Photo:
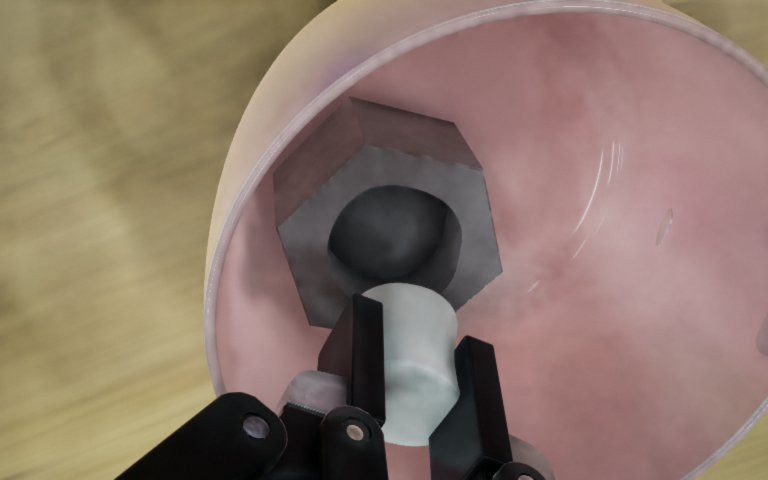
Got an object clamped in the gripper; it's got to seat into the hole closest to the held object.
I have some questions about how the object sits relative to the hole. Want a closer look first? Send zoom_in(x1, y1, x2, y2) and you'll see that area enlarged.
zoom_in(130, 70, 540, 480)
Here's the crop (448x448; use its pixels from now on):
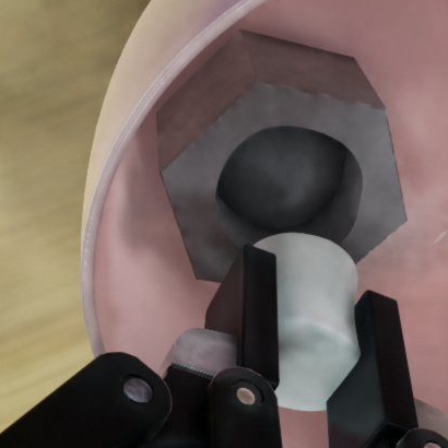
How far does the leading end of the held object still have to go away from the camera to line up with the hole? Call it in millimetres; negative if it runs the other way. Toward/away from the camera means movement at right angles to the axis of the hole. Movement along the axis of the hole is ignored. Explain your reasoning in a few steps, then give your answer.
Leading end at [294, 274], hole at [288, 197]
Gap along the axis ≈ 6.4 mm
Pushed straight in, it lands at [290, 259]
Its miss has a component of 60.0 px further from the camera
Scale that way ≈ 3.68 px/mm
Offset = 60.0 / 3.68 = 16.3 mm
Final answer: -16.3
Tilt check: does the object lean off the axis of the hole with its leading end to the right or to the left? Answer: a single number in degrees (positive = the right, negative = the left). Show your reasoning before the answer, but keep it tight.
Leading end at [294, 274]
20 mm back along its center line: [293, 340]
If it were straight, that would be at [309, 327]
The difference has a component of 19.5 px to the left
At about 4.75 px/mm, that's 19.5 / 4.75 = 4.1 mm
Its tail end leans asin(4.1 / 20) = 12° that way, so its leading end points to the right
Final answer: +12
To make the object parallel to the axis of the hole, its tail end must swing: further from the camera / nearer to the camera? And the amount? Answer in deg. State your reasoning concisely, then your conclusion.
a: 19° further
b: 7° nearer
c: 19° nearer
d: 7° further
Leading end at [294, 274]
20 mm back along its center line: [293, 340]
If it were straight, that would be at [309, 327]
The difference has a component of 9.9 px further from the camera
At about 3.77 px/mm, that's 9.9 / 3.77 = 2.6 mm
Its tail end leans asin(2.6 / 20) = 7° that way, so its leading end points nearer to the camera
Final answer: b
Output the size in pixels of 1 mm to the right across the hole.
4.4
